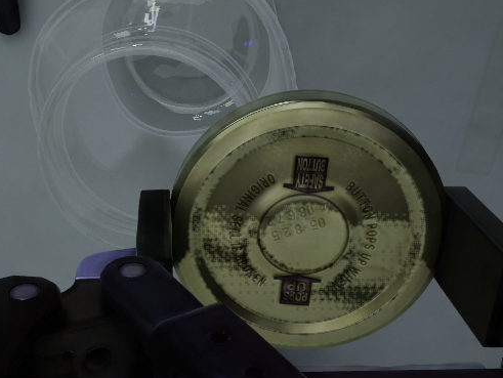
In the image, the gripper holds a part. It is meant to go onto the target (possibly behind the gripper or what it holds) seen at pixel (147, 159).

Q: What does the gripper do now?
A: Move the part 39.6 mm left and 12.1 mm closer to the camera. Then slide it straight on.
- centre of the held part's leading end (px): [301, 220]
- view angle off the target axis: 21 degrees
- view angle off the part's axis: 25 degrees
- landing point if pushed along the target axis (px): [299, 209]
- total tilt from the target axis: 1 degree
